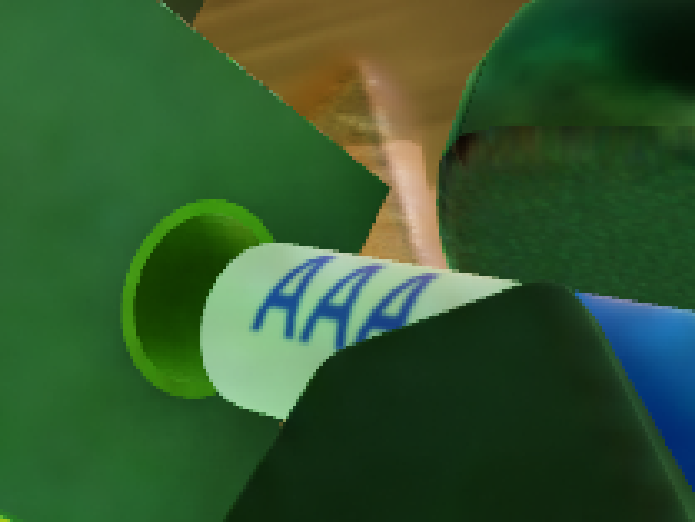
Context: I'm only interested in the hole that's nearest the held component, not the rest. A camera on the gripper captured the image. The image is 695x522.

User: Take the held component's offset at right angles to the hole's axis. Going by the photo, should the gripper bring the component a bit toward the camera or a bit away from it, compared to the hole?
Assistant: A bit away from the camera, 3 mm.
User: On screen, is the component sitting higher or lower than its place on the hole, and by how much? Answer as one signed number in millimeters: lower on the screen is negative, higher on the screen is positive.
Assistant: -1 mm
